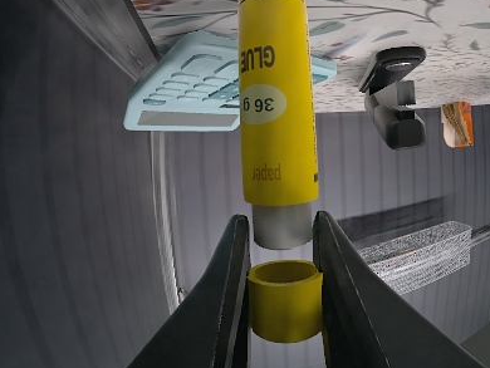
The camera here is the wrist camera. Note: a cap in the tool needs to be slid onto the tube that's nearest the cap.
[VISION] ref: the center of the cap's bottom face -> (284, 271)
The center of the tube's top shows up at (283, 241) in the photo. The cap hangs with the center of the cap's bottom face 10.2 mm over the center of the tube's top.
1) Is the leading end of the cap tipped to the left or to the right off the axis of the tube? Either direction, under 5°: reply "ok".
ok
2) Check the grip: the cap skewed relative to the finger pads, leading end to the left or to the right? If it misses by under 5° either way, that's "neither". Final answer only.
neither
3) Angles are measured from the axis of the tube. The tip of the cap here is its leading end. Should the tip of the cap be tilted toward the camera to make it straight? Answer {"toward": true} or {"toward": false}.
{"toward": true}
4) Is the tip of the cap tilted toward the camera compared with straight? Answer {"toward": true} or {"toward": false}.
{"toward": false}
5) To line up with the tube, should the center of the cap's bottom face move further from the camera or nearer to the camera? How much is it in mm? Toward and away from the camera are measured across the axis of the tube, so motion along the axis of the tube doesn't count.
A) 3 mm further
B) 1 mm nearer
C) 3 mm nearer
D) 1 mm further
A
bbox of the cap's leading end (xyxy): [246, 259, 323, 286]
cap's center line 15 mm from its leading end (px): (287, 309)
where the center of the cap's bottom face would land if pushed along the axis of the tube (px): (283, 244)
